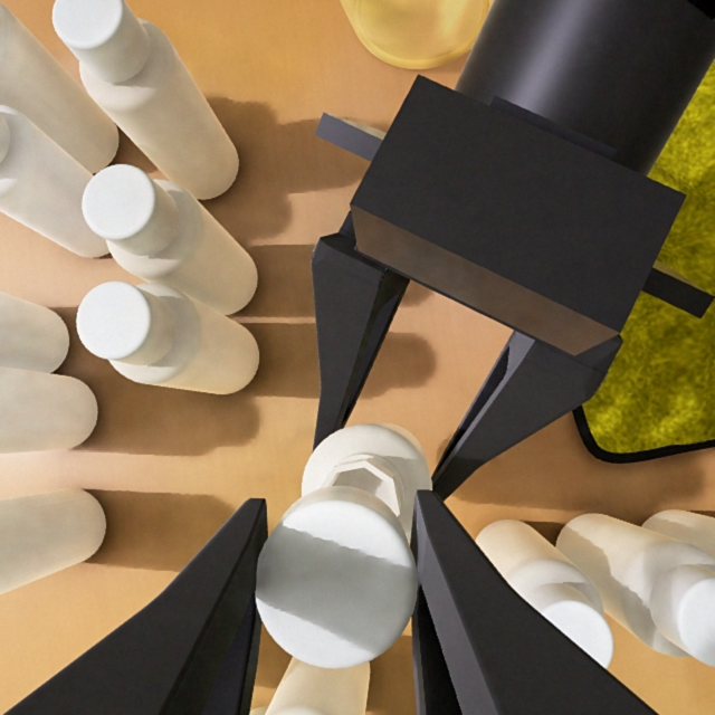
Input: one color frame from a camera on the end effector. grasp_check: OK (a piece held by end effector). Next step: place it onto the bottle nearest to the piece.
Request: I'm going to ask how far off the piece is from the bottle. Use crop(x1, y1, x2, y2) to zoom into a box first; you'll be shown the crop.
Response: crop(270, 410, 520, 660)
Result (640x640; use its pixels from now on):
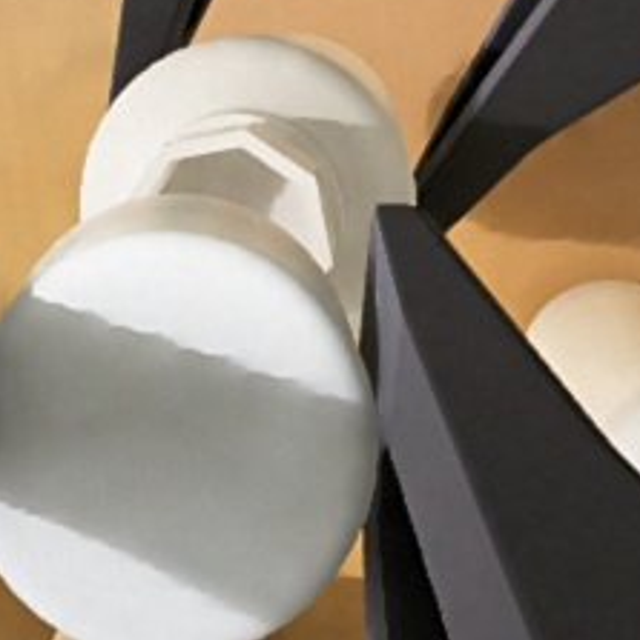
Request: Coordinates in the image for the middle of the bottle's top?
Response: (223, 239)
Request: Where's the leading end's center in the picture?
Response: (177, 371)
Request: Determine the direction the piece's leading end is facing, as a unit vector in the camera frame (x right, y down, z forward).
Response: [0.00, 0.10, 1.00]
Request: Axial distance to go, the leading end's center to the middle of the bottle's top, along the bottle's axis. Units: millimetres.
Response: Unclear from nearly end-on: about 20 to 37 mm. A side view would settle it.
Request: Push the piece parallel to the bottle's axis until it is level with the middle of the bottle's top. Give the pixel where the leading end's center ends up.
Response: (216, 297)
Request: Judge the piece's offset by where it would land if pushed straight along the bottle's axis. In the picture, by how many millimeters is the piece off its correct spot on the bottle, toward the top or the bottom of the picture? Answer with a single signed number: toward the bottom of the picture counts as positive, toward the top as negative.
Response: +5.2 mm
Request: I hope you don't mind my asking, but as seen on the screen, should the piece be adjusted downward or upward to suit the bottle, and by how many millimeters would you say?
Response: Upward, 5.2 mm
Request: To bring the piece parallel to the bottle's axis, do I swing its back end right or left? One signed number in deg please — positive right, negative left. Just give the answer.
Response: -5
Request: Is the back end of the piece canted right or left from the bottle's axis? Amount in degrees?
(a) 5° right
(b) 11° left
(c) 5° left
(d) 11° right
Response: a
